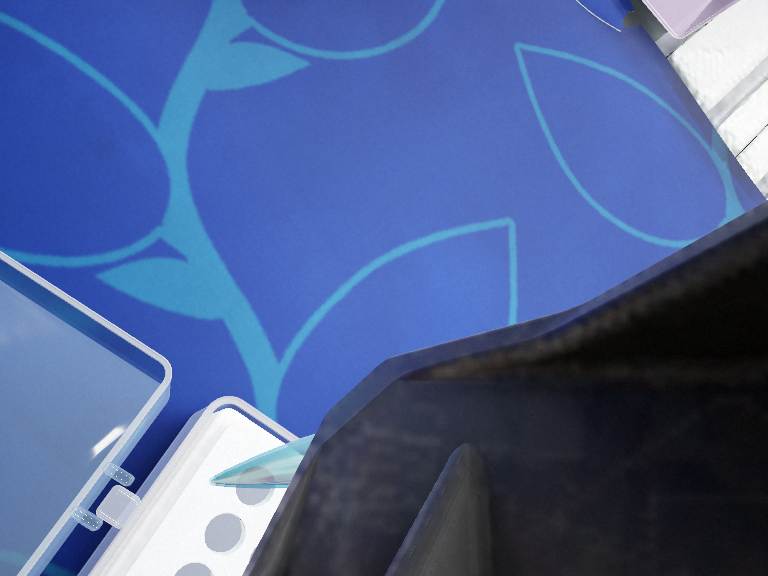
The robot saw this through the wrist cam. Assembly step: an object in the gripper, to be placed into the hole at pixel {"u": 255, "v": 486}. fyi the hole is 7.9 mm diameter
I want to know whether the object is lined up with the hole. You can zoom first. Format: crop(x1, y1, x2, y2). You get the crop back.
crop(70, 326, 320, 576)
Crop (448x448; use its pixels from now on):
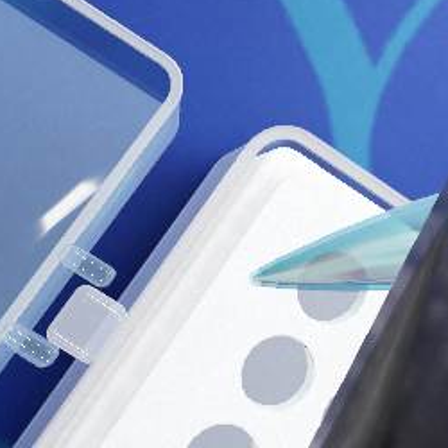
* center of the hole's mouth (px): [332, 288]
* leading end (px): [255, 278]
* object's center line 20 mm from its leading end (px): [325, 264]
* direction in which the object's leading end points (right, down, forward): [-0.53, 0.30, 0.79]
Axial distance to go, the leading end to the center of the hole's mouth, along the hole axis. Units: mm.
Can't tell exactly when looking along the axis: about 0 to 15 mm. A look from the side would settle it.
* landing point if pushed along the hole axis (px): [247, 274]
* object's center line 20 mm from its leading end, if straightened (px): [283, 294]
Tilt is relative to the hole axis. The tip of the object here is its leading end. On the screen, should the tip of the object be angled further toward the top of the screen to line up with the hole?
Yes
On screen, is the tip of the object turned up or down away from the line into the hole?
down
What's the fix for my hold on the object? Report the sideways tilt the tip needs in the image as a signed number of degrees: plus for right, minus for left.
11°
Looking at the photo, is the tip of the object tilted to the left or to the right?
To the left.
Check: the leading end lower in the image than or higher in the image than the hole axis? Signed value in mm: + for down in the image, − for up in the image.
-2
